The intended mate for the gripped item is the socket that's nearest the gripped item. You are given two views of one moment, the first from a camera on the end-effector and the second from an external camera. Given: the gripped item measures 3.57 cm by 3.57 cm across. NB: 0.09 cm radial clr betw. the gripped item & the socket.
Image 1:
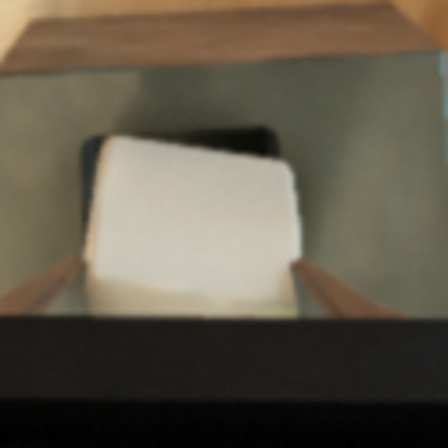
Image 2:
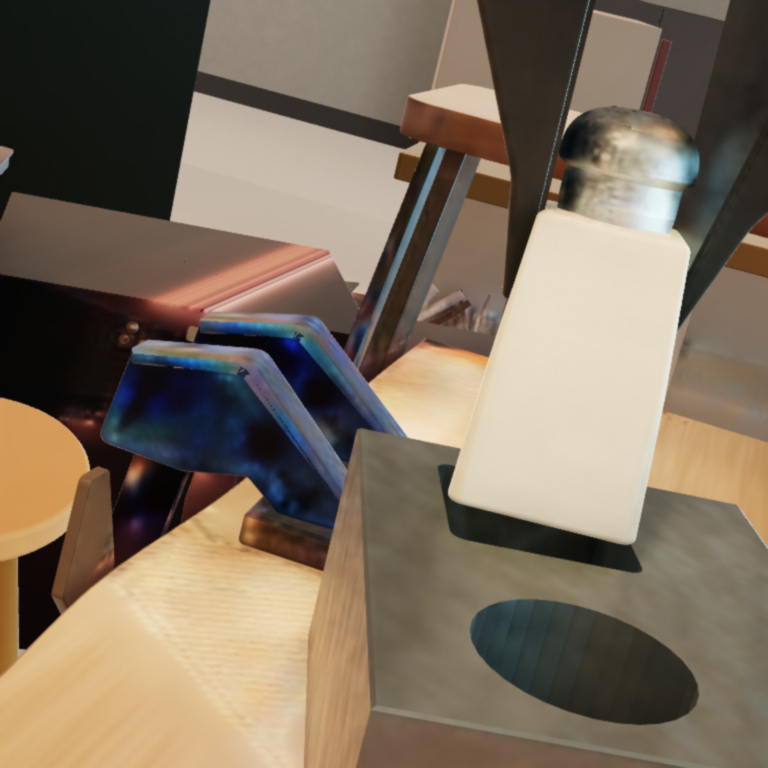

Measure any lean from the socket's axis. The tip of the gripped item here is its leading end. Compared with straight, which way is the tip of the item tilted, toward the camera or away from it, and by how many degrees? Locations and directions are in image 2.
Toward the camera, 3.7°

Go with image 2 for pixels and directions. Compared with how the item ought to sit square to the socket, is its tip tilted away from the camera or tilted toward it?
Toward it
